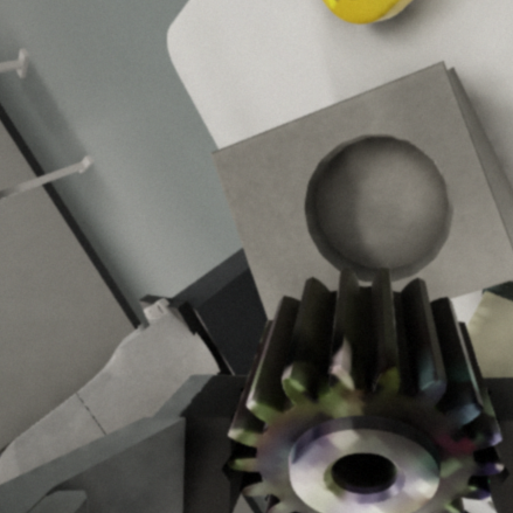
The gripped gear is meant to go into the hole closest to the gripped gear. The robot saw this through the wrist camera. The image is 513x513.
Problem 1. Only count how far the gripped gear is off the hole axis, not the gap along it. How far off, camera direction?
27.3 mm too far from the camera.
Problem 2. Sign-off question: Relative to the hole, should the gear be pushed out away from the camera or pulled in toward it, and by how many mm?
In toward the camera, 27.3 mm
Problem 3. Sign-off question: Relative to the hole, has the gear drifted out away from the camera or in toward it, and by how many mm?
Out away from the camera, 27.3 mm
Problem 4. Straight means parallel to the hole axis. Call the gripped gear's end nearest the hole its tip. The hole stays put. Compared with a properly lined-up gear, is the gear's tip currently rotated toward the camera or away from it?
The tip is rotated 17° toward the camera.
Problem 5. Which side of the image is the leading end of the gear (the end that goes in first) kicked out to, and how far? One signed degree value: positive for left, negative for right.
13°
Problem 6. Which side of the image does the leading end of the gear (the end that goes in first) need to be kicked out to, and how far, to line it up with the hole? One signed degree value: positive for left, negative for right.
-13°
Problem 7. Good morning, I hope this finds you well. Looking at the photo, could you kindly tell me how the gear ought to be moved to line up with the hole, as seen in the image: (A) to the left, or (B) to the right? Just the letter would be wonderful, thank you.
A
